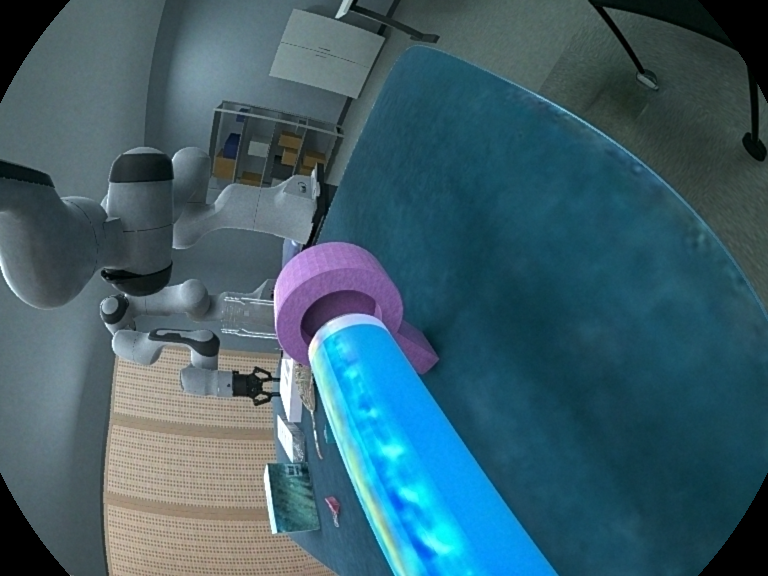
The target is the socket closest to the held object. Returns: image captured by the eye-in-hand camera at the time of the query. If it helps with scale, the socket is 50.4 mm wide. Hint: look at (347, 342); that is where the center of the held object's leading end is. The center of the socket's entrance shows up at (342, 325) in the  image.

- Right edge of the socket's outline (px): (381, 312)
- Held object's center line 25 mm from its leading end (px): (361, 373)
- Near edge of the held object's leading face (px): (337, 315)
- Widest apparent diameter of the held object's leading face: 73 px
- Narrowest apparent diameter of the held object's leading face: 53 px
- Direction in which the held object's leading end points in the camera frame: [-0.38, -0.49, 0.78]
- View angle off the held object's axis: 44 deg
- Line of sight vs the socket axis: 41 deg
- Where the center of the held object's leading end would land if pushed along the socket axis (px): (341, 326)
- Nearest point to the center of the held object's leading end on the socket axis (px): (347, 342)
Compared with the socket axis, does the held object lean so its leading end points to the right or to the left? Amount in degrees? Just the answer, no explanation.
4 deg left
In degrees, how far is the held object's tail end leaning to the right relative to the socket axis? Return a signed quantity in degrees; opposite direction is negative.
4
